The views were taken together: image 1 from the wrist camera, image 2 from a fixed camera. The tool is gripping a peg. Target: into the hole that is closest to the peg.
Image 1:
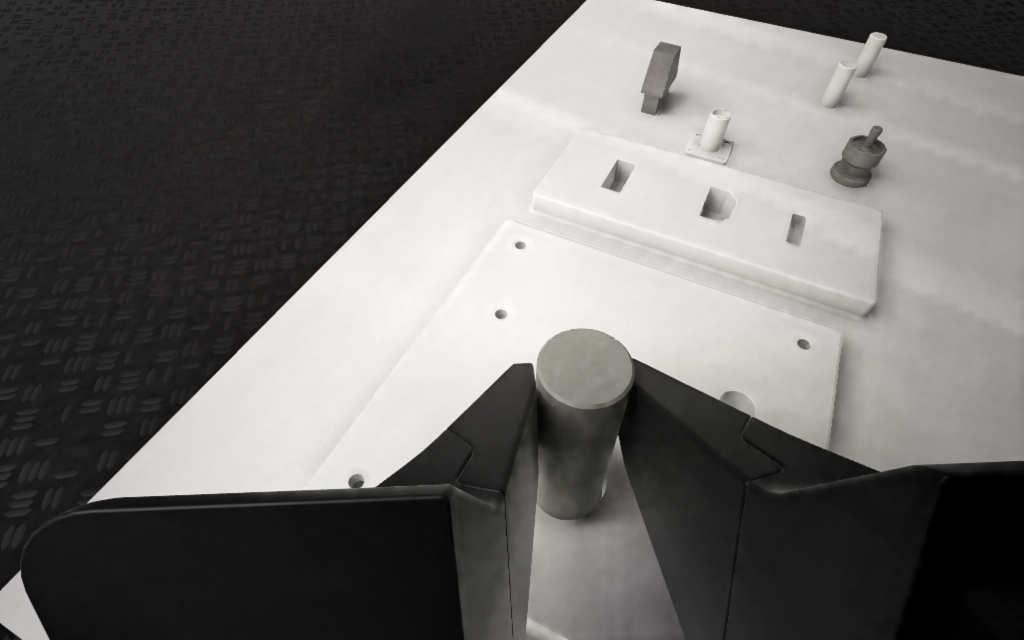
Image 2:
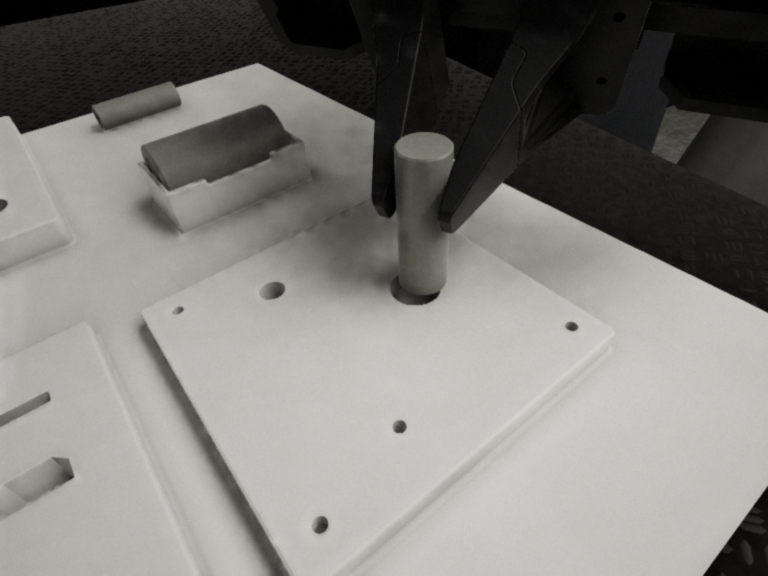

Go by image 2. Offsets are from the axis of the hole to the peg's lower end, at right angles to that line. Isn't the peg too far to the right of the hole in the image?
Yes
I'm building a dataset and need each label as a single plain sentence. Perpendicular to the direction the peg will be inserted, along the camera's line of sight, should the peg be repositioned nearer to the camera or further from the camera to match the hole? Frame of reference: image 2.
It should be repositioned nearer to the camera.
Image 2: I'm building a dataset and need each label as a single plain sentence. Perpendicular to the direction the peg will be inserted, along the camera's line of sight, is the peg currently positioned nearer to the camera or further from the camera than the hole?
It is positioned further from the camera.
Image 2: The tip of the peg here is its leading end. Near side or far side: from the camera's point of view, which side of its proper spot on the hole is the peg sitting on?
Far side
